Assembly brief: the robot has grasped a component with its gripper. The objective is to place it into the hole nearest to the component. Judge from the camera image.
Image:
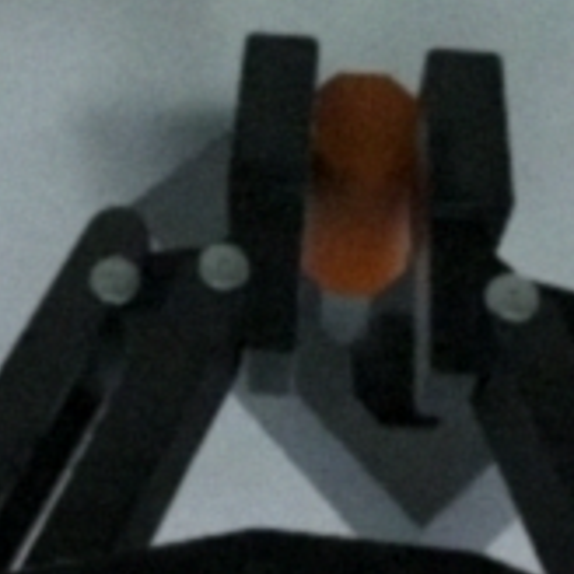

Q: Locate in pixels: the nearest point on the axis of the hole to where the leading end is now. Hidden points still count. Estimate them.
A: [407, 361]
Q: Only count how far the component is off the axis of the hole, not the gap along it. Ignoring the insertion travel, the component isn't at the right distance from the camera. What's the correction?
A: Bring it closer to the camera.
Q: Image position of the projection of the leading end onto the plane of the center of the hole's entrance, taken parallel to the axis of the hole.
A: [342, 344]
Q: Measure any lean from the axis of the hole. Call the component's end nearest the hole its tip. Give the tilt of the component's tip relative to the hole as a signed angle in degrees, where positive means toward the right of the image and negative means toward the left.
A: -5°
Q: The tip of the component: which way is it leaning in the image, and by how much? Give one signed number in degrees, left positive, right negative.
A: 5°
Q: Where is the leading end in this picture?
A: [342, 337]
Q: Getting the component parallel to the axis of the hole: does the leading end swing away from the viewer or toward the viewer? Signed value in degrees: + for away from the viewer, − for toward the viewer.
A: -1
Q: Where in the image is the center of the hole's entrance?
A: [407, 368]
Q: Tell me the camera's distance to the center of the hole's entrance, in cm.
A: 18.9 cm
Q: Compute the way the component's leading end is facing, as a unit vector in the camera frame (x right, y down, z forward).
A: [0.06, 0.65, 0.76]
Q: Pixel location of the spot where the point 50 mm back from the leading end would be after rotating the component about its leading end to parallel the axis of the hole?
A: [320, 138]
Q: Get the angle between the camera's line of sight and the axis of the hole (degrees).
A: 24°
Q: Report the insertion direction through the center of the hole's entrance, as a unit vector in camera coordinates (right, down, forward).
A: [0.15, 0.65, 0.74]
